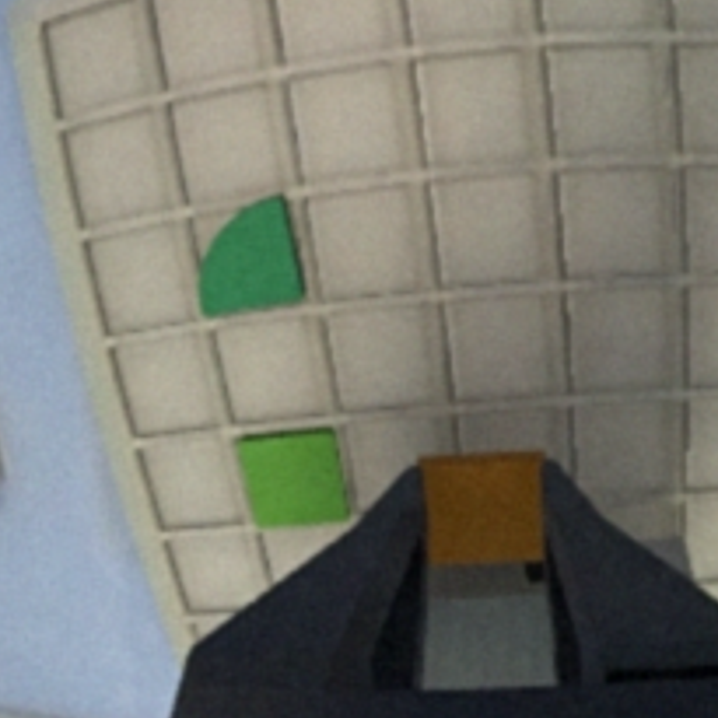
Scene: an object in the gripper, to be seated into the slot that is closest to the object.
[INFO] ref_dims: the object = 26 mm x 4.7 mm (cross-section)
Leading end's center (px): (489,555)
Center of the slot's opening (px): (586,569)
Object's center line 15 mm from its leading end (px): (484,502)
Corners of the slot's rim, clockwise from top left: (524,562), (646,556), (650,577), (525,583)
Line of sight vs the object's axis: 47°
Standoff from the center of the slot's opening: 8 mm
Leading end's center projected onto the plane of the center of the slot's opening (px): (491,582)
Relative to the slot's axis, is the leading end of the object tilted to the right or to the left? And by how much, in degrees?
1° left
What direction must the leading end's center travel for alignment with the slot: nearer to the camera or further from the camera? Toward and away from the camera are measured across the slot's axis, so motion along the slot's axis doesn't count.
Further
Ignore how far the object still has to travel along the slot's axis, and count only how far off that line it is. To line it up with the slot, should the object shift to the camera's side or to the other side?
the other side
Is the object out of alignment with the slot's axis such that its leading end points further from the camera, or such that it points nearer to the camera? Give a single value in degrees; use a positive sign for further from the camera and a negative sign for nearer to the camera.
-1
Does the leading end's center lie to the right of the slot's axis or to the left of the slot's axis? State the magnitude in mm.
21 mm left
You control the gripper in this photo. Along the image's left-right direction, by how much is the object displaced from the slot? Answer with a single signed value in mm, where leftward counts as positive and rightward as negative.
+21 mm
